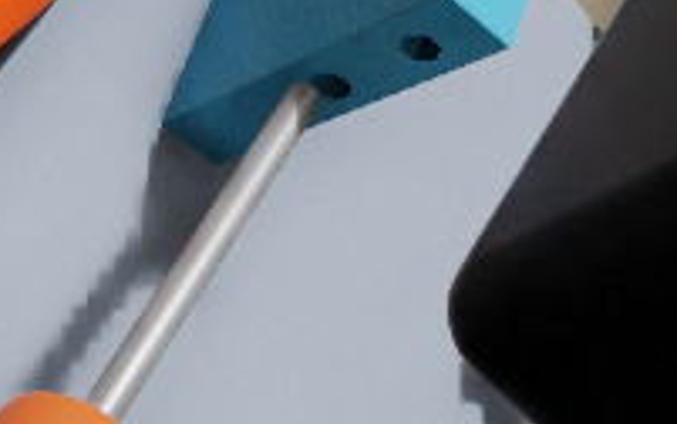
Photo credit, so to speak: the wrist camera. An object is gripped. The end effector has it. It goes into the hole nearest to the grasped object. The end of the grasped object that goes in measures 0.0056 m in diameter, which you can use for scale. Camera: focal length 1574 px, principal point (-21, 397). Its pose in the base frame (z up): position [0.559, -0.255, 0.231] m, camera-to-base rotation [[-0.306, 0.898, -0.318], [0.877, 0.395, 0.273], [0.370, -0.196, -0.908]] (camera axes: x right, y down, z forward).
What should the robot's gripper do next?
Tilt the object's rear end 9 deg to the right and 14 deg further from the camera, pivoting on its leading end. Move the object 3.2 mm to the right. Then push it straight in.
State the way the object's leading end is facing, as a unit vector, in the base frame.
[-0.94, 0.30, -0.15]
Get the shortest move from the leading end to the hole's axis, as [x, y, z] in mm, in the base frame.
[0.2, 2.8, 1.7]
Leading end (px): (304, 96)
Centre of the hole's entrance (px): (330, 86)
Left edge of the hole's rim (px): (310, 79)
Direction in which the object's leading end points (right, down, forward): [0.49, -0.70, 0.52]
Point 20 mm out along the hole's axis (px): (292, 191)
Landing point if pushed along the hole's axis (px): (310, 81)
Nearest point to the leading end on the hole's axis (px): (325, 101)
